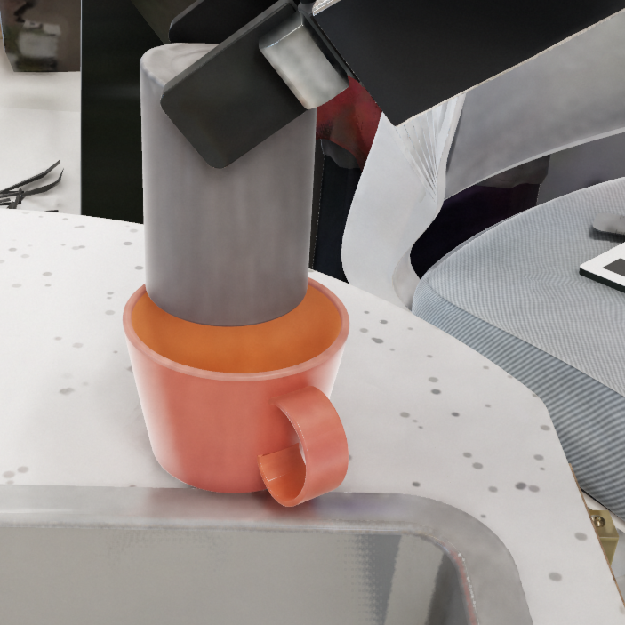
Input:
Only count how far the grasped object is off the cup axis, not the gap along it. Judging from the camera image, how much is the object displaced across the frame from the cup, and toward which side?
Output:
3 mm toward the left
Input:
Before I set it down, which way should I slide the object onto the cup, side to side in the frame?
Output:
Right
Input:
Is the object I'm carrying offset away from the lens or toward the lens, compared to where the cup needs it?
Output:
It's offset away from the lens.
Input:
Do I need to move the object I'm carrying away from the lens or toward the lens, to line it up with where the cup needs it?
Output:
I need to move it toward the lens.
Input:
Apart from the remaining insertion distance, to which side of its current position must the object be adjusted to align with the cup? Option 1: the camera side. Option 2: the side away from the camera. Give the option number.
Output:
1
